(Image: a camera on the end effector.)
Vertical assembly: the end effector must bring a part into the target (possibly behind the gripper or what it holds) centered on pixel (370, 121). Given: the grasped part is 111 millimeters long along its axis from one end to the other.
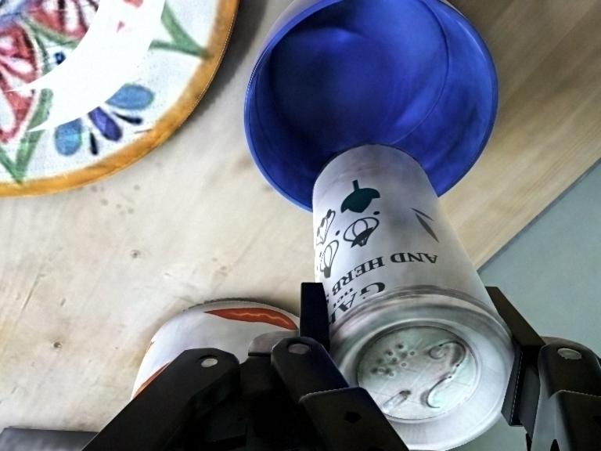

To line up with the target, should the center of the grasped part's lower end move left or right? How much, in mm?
7 mm right
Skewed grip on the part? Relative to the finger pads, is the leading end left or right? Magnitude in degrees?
0.5° right
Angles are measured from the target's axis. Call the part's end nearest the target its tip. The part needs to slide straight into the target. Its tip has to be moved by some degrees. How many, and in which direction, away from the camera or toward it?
10.5 degrees, toward the camera.
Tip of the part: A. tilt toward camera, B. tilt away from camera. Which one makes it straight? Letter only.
A
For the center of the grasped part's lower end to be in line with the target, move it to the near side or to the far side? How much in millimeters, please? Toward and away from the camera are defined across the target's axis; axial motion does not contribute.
22 mm to the near side
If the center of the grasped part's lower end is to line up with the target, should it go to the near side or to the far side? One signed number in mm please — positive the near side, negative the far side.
+22
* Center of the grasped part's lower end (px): x=371, y=199
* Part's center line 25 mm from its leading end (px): x=377, y=226
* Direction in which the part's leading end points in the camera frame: [0.01, -0.46, 0.89]
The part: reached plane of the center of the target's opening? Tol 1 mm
No
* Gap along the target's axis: 24 mm
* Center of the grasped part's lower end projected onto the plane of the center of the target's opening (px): x=364, y=168
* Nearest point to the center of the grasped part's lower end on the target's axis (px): x=378, y=150
